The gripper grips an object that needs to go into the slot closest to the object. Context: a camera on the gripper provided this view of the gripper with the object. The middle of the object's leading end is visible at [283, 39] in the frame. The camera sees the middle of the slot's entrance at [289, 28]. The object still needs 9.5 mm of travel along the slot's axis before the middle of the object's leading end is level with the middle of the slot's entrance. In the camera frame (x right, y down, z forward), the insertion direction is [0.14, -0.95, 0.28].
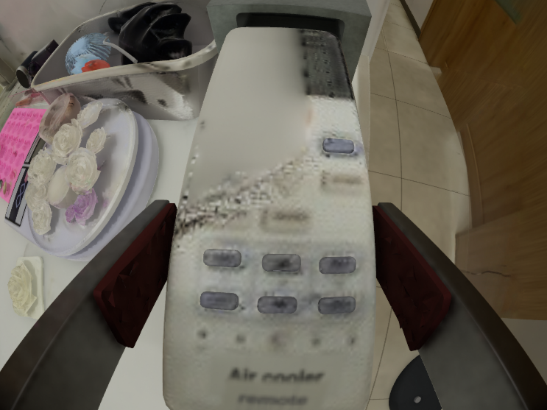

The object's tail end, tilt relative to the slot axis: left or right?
Right
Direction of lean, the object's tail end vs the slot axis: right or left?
Right
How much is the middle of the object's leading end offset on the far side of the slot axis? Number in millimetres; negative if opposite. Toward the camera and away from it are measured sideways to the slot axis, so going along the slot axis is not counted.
2
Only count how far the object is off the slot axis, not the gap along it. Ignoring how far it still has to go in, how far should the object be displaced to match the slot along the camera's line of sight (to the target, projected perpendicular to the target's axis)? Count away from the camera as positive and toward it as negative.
-2 mm
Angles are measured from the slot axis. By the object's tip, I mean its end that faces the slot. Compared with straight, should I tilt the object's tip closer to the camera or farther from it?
Closer to the camera.
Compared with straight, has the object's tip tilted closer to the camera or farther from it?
Farther from the camera.
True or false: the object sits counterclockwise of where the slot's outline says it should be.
False.
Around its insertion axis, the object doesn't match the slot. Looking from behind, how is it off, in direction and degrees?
Clockwise by 1.9°
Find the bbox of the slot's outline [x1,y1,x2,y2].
[235, 12, 346, 47]
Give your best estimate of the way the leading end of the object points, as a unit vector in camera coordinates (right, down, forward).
[0.05, -0.95, 0.32]
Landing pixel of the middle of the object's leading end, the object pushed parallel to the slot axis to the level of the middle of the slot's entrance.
[285, 30]
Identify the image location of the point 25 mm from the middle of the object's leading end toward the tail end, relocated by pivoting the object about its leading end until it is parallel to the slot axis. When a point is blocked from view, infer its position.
[276, 69]
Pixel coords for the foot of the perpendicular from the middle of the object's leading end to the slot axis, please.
[288, 37]
